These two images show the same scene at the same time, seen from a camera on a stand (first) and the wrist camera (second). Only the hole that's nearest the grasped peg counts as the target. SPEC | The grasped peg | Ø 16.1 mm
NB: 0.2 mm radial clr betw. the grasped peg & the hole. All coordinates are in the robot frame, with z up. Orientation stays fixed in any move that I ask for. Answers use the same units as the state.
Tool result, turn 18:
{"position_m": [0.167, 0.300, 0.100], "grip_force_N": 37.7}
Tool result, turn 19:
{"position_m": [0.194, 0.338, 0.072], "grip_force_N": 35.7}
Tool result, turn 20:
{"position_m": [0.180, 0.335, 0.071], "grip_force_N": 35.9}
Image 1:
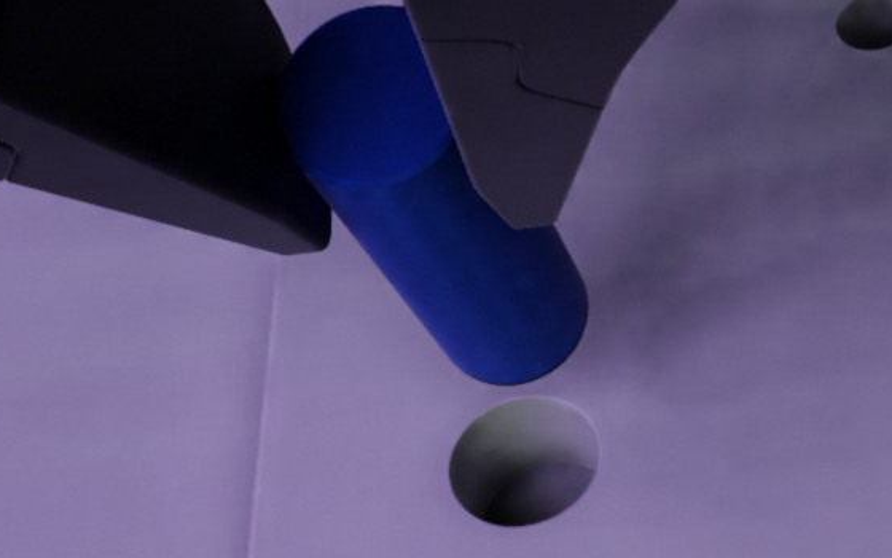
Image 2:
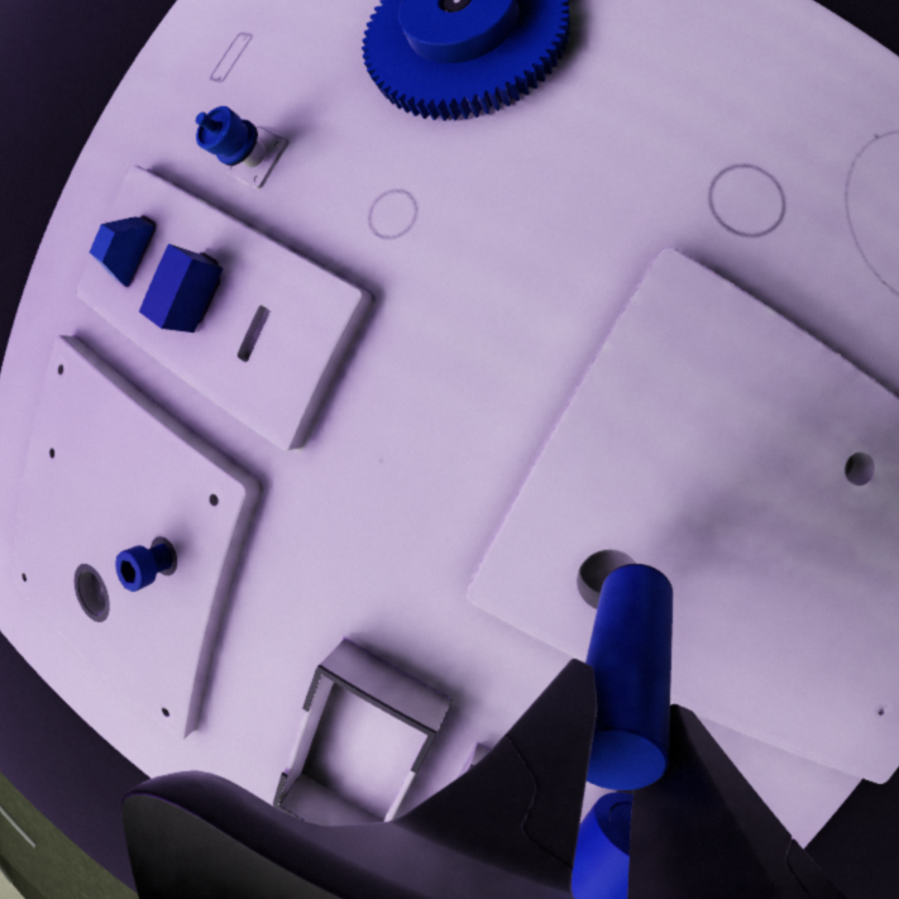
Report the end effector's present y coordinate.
0.335
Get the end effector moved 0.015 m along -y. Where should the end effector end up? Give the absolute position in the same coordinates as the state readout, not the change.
[0.180, 0.320, 0.071]
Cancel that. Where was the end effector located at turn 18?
[0.167, 0.300, 0.100]
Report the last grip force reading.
35.9 N
